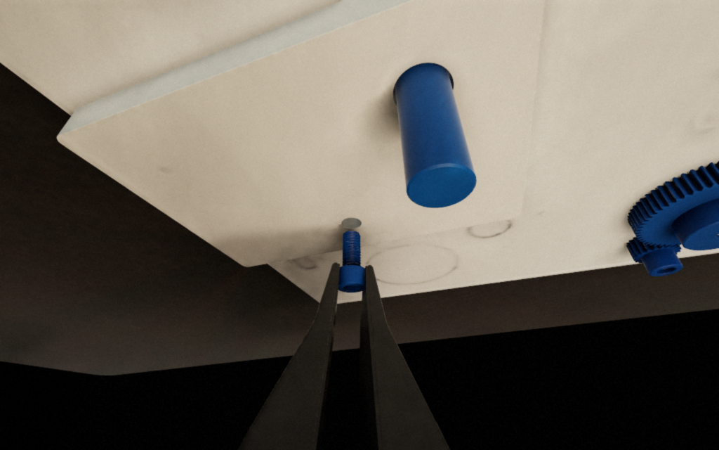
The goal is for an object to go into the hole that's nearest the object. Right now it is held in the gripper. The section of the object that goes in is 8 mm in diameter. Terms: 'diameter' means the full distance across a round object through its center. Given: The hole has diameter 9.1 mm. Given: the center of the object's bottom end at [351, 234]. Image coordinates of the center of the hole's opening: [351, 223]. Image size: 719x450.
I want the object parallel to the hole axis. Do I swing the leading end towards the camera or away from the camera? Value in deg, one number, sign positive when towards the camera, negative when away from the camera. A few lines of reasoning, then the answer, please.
If it were straight, the object would be seen about 59° from end-on
It's seen about 63° from end-on
Its back end leans 63 - 59 = 4° away from the camera, so its leading end points towards the camera
Answer: -4
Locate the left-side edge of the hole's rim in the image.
[341, 223]
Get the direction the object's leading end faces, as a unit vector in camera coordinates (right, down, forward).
[-0.01, -0.87, 0.49]
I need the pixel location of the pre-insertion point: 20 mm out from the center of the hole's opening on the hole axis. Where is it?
[351, 262]
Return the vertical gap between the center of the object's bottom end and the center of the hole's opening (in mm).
6.4 mm
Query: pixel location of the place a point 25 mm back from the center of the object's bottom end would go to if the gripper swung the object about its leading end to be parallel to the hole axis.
[351, 286]
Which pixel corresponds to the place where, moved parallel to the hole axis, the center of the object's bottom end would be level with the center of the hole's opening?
[351, 223]
